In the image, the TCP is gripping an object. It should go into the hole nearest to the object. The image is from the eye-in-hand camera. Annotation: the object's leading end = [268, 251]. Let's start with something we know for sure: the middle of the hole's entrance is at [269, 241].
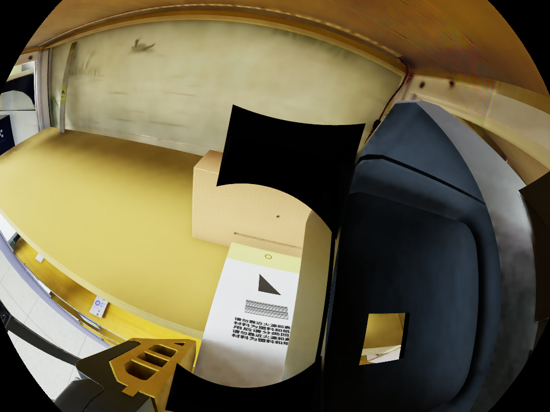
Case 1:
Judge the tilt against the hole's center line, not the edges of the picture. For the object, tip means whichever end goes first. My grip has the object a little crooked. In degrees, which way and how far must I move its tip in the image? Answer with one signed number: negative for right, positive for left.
-2°
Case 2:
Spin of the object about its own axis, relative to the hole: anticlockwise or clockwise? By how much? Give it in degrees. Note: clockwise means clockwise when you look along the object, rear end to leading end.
Clockwise, 1 degree
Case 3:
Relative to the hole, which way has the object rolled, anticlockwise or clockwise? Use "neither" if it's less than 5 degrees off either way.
neither
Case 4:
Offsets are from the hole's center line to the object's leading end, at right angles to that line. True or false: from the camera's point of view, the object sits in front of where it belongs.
True
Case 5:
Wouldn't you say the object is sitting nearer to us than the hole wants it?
Yes
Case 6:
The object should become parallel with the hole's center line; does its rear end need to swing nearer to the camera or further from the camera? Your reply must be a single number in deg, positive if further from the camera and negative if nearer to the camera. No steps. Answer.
+13
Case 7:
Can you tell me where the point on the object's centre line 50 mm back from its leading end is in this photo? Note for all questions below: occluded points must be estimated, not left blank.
[267, 287]
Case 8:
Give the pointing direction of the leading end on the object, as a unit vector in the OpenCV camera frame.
[-0.01, -0.39, 0.92]
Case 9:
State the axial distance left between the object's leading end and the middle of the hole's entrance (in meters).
0.0160 m
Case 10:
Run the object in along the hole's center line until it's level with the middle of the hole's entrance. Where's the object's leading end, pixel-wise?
[269, 239]
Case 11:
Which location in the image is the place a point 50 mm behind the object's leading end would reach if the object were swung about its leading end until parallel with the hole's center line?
[263, 295]
